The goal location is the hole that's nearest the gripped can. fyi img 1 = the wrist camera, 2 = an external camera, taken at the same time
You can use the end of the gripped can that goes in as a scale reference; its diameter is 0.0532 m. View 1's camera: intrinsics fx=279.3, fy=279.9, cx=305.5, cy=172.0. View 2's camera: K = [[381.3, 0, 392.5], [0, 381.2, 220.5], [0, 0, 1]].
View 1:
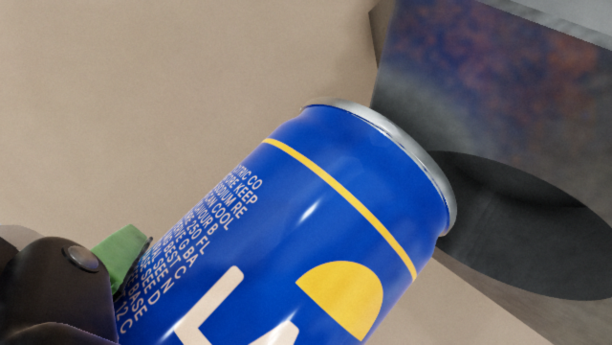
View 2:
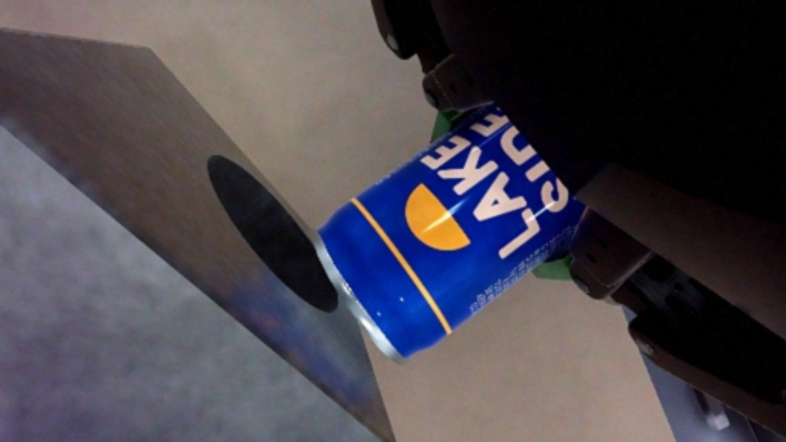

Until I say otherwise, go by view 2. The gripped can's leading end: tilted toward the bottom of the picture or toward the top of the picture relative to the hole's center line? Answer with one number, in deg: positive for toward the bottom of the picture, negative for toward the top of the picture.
-1

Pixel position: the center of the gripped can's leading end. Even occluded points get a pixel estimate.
[351, 300]

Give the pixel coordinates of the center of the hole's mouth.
[280, 233]

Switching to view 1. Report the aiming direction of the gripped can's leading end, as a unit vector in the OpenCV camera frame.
[0.68, -0.71, 0.21]

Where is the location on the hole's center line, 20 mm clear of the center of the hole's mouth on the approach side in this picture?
[440, 290]

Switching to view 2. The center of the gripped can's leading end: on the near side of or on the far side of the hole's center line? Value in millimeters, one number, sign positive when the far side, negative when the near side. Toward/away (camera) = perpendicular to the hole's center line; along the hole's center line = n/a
12.0

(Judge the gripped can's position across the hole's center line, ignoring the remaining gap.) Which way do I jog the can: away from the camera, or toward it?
toward

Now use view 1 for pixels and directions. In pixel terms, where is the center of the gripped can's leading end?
[372, 164]

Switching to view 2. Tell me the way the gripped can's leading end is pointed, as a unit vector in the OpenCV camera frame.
[-0.80, 0.58, -0.11]

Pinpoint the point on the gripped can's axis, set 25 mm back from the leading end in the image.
[413, 254]

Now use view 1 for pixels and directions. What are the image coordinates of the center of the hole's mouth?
[477, 227]

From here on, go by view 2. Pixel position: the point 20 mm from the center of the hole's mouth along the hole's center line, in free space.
[335, 191]

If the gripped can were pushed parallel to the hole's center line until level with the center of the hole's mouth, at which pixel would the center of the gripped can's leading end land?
[345, 304]

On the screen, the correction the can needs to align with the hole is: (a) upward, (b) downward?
(a) upward

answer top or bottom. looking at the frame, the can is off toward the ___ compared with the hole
bottom

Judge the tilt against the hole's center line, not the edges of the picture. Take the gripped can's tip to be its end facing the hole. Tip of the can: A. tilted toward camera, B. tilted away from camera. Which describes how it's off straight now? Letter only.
A

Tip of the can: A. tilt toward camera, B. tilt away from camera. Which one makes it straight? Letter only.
B

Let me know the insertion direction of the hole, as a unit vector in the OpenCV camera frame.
[-0.80, 0.60, 0.00]

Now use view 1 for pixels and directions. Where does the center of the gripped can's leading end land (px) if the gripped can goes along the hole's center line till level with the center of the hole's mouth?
[377, 158]

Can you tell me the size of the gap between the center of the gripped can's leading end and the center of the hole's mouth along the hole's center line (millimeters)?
2.3

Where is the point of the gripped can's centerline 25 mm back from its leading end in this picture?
[315, 228]
